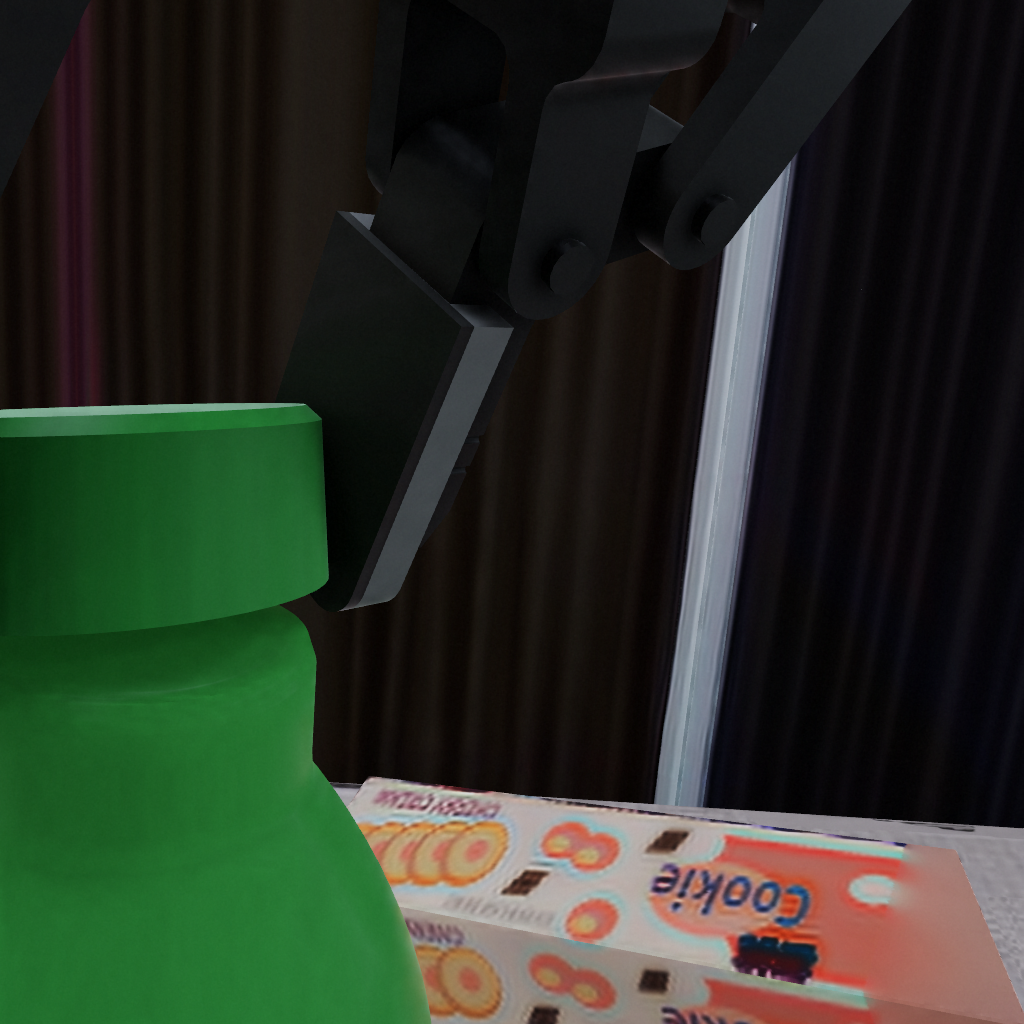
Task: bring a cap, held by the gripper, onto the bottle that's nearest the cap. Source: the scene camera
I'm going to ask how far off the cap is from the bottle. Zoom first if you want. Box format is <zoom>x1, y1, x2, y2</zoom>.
<zoom>0, 440, 510, 950</zoom>
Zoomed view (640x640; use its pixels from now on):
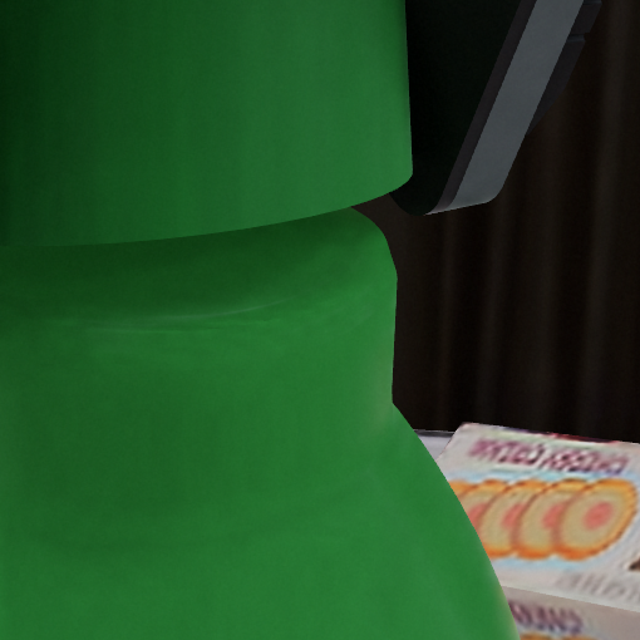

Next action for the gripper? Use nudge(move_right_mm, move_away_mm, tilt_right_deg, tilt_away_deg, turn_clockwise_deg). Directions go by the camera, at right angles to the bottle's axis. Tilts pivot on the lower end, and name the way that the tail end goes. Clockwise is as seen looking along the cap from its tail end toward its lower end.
nudge(1.7, -2.8, 4, -9, 0)

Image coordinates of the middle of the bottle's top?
[177, 245]

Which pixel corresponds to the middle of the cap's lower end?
[155, 185]

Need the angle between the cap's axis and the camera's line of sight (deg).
79.8

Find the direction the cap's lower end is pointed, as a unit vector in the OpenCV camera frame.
[0.02, 0.99, 0.13]

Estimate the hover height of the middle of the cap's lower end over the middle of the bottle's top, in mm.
4.0

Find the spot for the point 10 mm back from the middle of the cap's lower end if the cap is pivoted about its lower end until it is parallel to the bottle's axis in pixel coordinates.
[156, 61]

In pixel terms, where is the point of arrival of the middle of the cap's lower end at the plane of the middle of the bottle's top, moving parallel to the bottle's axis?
[154, 232]

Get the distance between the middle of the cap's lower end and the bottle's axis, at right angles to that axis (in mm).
3.2
